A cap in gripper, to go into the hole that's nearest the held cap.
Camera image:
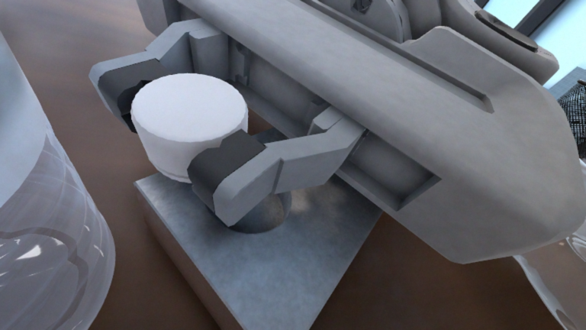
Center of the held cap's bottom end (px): (200, 145)
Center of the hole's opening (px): (250, 192)
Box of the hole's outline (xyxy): [202, 160, 291, 233]
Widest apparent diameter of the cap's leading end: 98 px
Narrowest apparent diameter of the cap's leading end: 69 px
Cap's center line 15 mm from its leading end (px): (194, 111)
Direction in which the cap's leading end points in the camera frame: [-0.22, 0.58, 0.78]
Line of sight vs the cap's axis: 40.9 degrees
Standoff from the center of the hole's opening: 0.009 m
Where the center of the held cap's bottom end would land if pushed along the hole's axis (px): (199, 163)
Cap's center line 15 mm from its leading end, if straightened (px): (202, 108)
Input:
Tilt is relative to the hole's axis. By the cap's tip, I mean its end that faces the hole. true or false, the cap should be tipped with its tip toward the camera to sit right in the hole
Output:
true
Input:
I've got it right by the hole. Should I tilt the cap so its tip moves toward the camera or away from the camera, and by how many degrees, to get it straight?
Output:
Tip toward the camera, 7.4°
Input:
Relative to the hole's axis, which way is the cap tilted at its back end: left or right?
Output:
Left
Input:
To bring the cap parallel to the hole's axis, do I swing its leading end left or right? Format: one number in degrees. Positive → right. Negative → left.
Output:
-6.4
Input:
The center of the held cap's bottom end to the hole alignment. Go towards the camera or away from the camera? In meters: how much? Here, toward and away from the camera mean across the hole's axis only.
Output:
Towards, 0.010 m
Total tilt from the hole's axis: 9.8 degrees
